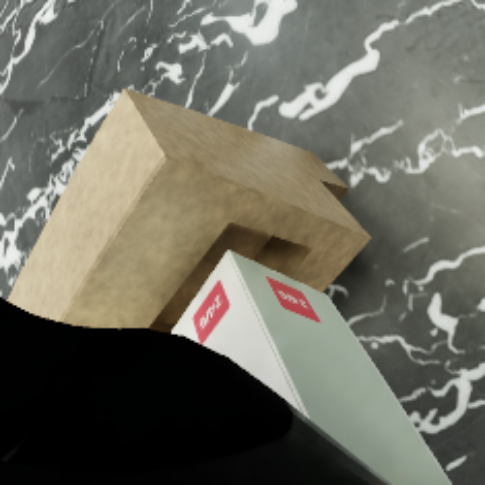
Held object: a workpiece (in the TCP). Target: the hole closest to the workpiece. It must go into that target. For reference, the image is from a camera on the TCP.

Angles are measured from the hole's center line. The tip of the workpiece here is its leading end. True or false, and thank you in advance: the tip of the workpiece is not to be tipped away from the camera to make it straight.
True
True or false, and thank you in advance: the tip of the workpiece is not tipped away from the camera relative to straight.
False
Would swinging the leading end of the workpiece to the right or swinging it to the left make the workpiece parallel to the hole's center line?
Left
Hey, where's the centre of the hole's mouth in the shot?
(220, 302)
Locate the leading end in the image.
(227, 345)
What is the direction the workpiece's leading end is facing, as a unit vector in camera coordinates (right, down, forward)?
[-0.22, -0.46, 0.86]
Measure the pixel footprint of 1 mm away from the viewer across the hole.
1.9
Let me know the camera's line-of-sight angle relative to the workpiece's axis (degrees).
43
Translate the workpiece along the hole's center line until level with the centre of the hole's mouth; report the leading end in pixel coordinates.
(207, 308)
